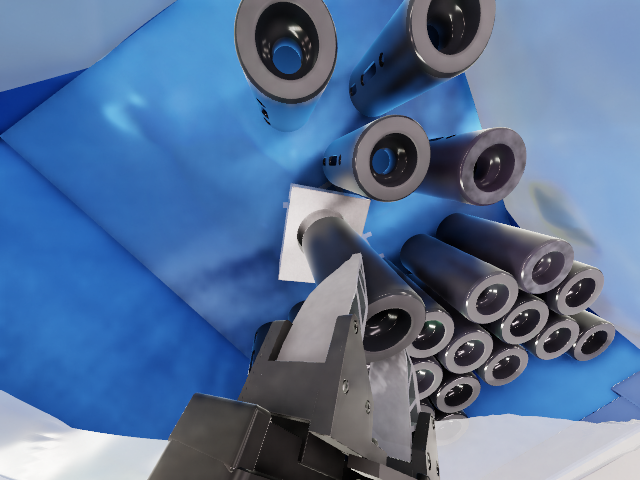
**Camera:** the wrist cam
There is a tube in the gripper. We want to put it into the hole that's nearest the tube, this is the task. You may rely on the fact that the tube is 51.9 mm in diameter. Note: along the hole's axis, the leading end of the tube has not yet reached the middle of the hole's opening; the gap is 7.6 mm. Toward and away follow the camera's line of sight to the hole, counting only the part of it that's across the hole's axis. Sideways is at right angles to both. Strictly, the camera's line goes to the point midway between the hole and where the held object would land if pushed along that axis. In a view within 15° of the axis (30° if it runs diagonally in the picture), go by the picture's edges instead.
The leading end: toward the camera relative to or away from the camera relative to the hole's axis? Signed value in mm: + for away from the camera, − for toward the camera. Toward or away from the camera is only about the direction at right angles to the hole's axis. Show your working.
Leading end at x=328, y=241, hole at x=324, y=236
Gap along the axis ≈ 7.6 mm
Pushed straight in, it lands at x=326, y=238
Its miss has a component of 3.1 px away from the camera
Scale that way ≈ 0.93 px/mm
Offset = 3.1 / 0.93 = 3.3 mm
So: 3.3
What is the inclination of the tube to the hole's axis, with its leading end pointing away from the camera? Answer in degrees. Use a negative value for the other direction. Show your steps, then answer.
If it were straight, the tube would be seen about 22° from end-on
It's seen about 31° from end-on
Its rear end leans 31 - 22 = 9° away from the camera, so its leading end points toward the camera
So: -9
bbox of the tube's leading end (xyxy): [301, 216, 352, 263]
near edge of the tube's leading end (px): x=315, y=220
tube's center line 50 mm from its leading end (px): x=345, y=268
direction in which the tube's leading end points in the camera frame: [-0.24, -0.43, 0.87]
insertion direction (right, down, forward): [-0.16, -0.31, 0.94]
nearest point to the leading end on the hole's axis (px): x=325, y=238
